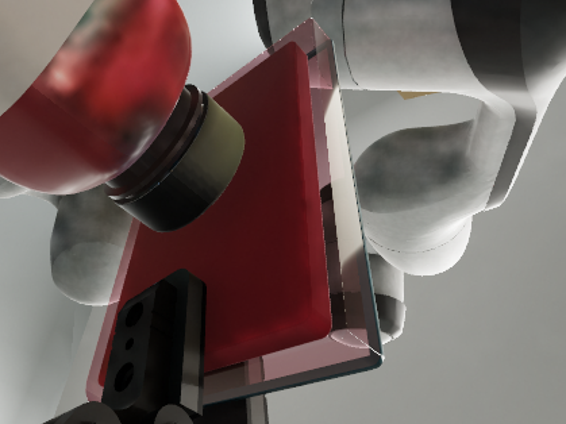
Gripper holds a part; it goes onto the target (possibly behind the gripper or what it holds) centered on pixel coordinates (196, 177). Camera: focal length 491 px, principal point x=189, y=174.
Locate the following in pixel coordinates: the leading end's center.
x=209, y=187
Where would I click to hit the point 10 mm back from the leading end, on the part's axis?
x=230, y=204
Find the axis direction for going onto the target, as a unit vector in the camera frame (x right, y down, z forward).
[-0.70, -0.57, -0.43]
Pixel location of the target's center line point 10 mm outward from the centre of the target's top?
x=217, y=195
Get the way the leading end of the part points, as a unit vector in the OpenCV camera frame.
[-0.70, -0.57, -0.43]
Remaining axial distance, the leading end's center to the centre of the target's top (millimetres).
7 mm
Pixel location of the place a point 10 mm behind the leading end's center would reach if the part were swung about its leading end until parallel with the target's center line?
x=230, y=204
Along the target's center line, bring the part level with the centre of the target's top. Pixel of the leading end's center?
x=195, y=175
